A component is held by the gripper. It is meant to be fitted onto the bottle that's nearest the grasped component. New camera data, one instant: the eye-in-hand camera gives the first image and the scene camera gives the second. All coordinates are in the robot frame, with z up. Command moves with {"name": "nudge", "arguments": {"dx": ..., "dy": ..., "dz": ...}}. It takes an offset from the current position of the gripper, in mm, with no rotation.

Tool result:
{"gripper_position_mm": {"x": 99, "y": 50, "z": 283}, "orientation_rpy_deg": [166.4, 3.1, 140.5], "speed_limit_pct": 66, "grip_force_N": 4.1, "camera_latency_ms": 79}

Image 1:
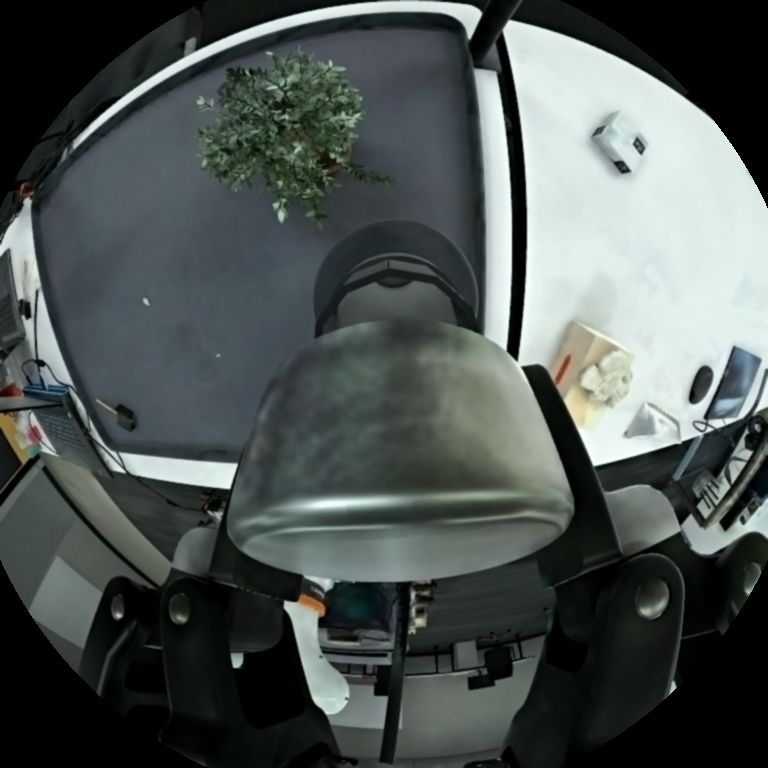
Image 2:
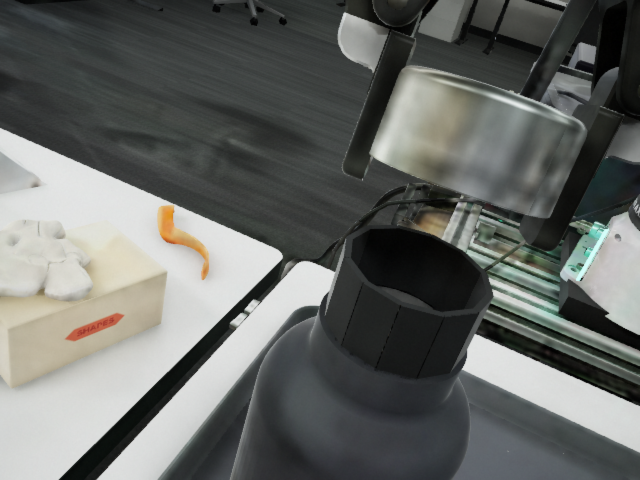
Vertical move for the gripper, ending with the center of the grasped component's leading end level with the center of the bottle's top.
{"name": "nudge", "arguments": {"dx": 0, "dy": 0, "dz": -25}}
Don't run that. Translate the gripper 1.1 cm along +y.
{"name": "nudge", "arguments": {"dx": 0, "dy": 11, "dz": 0}}
